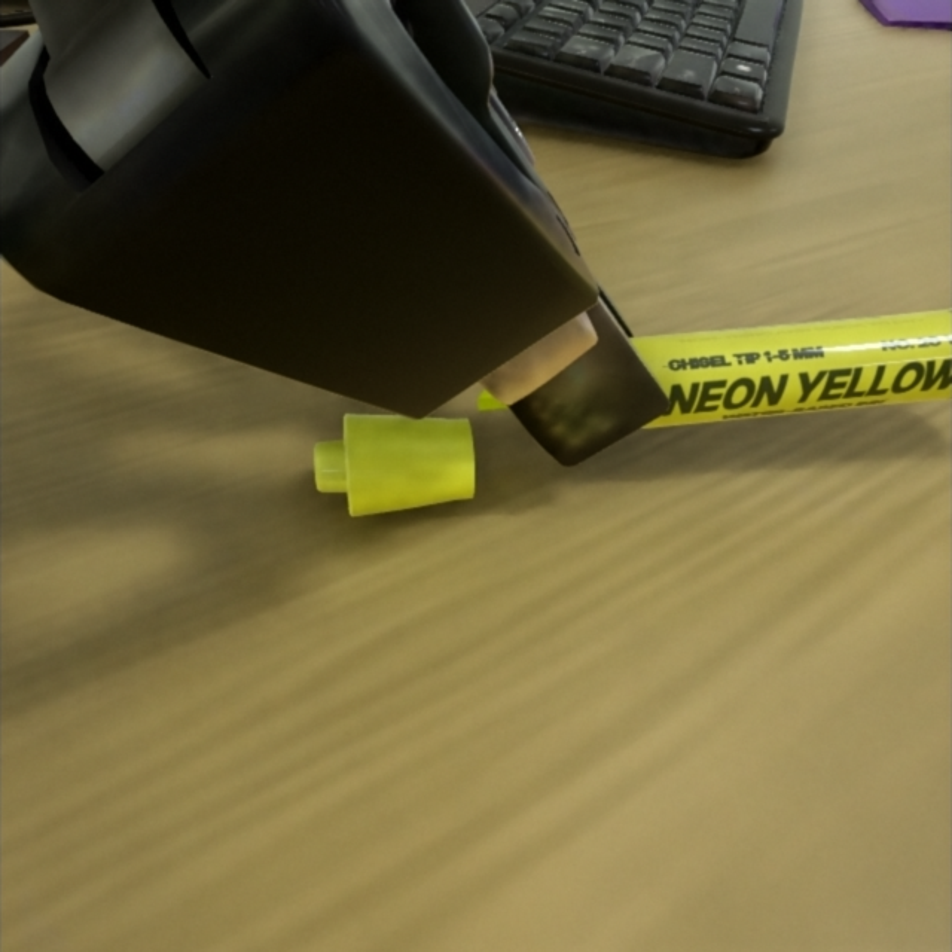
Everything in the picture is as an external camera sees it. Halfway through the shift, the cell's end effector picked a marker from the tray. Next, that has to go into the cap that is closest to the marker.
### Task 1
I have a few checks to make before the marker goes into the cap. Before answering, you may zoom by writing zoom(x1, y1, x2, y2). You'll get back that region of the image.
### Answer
zoom(340, 190, 700, 550)
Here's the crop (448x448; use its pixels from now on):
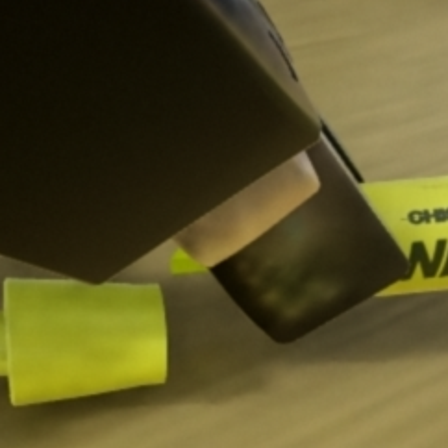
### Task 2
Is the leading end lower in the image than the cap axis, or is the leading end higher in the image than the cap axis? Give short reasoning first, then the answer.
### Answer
Leading end at [169, 261], cap at [160, 333]
Gap along the axis ≈ 1.7 mm
Pushed straight in, it lands at [158, 262]
Its miss has a component of 71.4 px toward the top of the picture
Scale that way ≈ 6.8 px/mm
Offset = 71.4 / 6.8 = 10.5 mm
Final answer: Higher
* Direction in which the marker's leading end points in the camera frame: [-0.99, 0.10, -0.10]
